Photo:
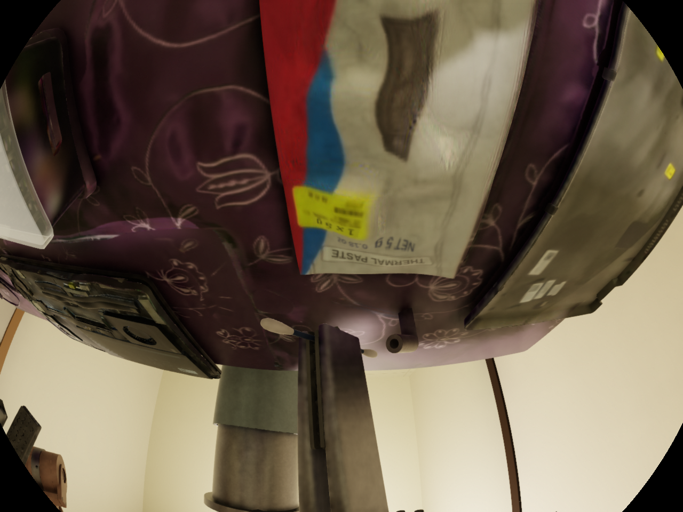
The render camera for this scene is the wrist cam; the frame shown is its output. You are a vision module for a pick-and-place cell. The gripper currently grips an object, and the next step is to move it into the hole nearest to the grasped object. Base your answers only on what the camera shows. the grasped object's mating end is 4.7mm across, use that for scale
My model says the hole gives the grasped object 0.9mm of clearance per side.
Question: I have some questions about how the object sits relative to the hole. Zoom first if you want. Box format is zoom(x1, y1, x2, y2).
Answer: zoom(330, 310, 430, 410)
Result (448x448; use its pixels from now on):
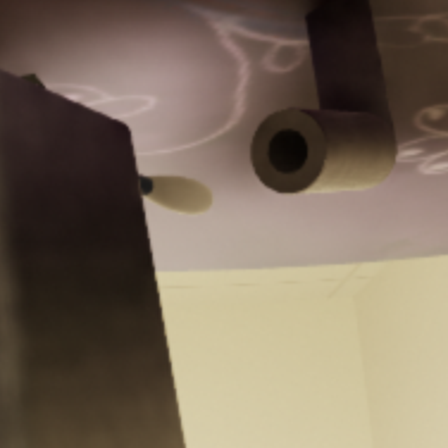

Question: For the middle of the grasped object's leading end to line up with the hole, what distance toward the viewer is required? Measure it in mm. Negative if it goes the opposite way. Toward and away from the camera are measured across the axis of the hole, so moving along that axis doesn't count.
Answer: 3.0

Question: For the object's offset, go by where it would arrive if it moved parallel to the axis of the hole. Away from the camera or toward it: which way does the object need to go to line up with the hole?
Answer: toward

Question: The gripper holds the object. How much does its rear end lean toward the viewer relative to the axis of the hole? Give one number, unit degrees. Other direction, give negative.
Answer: 2.3

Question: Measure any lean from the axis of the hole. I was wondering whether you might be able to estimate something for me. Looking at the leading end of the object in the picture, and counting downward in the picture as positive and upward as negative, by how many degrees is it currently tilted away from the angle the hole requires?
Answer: +8.4°

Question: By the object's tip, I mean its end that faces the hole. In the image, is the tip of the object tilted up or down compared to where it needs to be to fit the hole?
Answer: down

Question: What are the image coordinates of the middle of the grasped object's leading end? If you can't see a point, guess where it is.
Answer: (206, 201)

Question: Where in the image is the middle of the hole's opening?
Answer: (287, 151)

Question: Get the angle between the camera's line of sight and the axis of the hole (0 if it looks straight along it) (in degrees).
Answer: 28.1°

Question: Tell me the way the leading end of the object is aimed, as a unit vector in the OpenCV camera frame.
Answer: [0.59, 0.42, 0.69]

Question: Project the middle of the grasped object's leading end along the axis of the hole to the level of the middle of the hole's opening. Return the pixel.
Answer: (269, 197)
